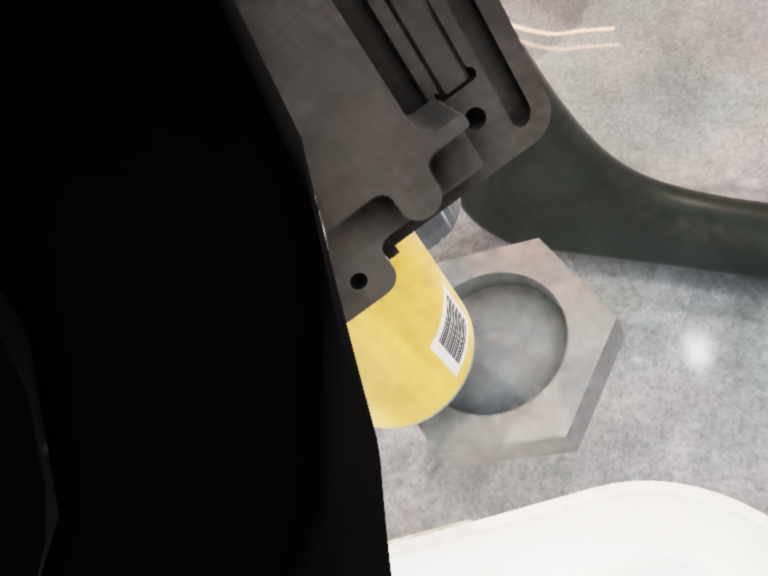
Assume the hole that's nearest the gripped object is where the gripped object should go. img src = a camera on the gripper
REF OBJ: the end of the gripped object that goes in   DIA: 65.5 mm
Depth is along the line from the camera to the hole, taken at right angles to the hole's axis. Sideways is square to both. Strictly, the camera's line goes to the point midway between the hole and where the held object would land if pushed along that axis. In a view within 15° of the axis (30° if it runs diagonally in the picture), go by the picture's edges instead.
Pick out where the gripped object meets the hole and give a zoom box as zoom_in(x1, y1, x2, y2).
zoom_in(210, 106, 680, 576)
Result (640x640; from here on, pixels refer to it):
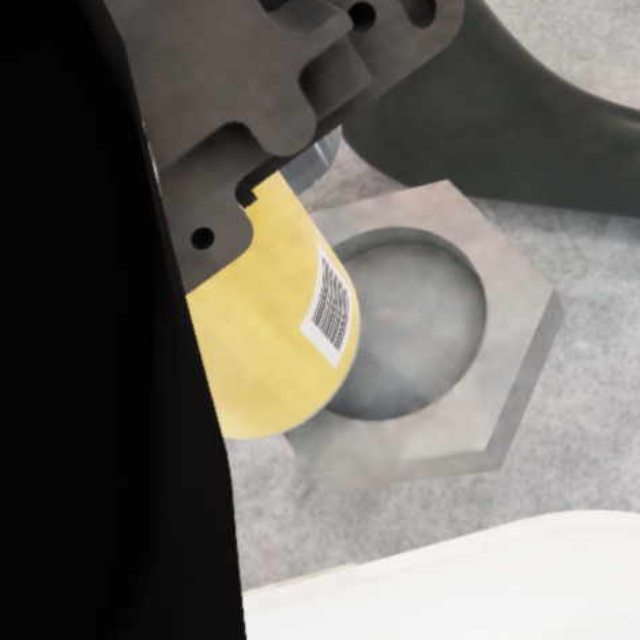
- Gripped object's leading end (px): [254, 332]
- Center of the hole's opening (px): [380, 318]
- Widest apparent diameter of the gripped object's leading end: 218 px
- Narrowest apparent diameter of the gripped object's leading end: 190 px
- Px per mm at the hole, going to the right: 3.2
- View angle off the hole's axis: 30.2°
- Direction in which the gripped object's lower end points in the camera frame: [0.37, 0.42, 0.83]
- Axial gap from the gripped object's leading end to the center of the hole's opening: 29 mm
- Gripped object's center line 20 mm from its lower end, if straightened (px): [224, 304]
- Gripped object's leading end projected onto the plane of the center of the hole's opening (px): [291, 366]

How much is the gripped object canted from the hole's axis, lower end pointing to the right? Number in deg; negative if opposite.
-1.2

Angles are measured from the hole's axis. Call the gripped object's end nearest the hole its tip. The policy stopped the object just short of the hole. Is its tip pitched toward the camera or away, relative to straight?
Its tip is pitched away from the camera.
